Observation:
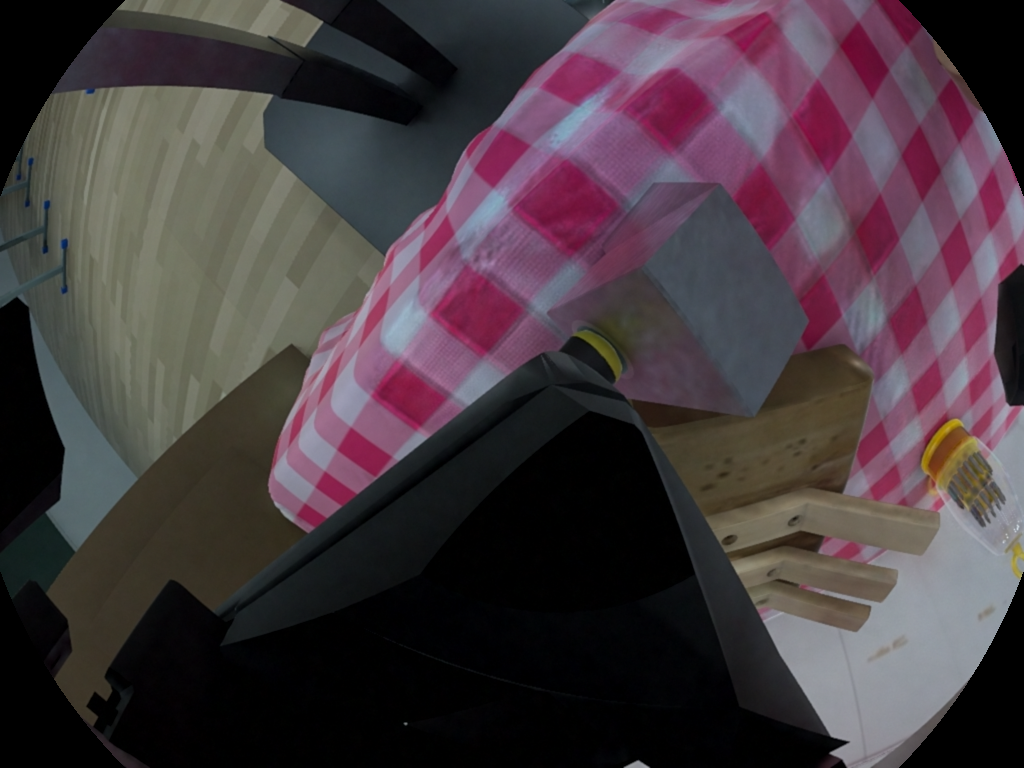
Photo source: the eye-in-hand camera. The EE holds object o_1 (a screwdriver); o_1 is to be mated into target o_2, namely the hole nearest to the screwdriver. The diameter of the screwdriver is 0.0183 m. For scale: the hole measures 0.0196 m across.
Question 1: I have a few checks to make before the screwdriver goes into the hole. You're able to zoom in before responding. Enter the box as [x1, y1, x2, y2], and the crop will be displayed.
[540, 280, 660, 400]
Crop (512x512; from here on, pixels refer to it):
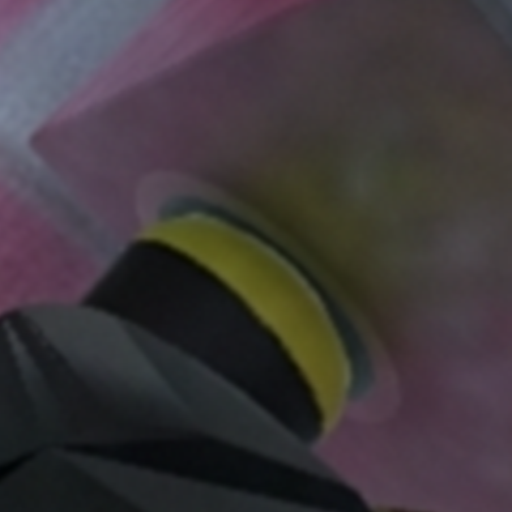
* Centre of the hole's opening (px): (264, 299)
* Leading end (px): (276, 291)
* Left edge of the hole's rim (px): (160, 204)
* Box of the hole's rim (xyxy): [158, 194, 375, 399]
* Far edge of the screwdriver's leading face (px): (250, 320)
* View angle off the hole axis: 70°
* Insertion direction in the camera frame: [0.69, -0.71, 0.11]
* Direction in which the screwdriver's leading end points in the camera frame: [0.73, -0.67, 0.11]

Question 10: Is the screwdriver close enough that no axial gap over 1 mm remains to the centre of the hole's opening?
Yes
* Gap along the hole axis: 0.4 mm
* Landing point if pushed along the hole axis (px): (280, 287)

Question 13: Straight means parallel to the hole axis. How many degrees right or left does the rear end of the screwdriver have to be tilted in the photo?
3° right.

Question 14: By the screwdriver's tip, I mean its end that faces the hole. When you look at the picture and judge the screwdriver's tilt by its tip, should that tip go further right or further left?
The tip should go further left.

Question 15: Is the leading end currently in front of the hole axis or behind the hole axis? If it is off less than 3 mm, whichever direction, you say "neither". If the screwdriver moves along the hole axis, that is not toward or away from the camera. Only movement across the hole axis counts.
In front

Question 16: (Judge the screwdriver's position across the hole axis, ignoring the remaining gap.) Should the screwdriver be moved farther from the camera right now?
Yes
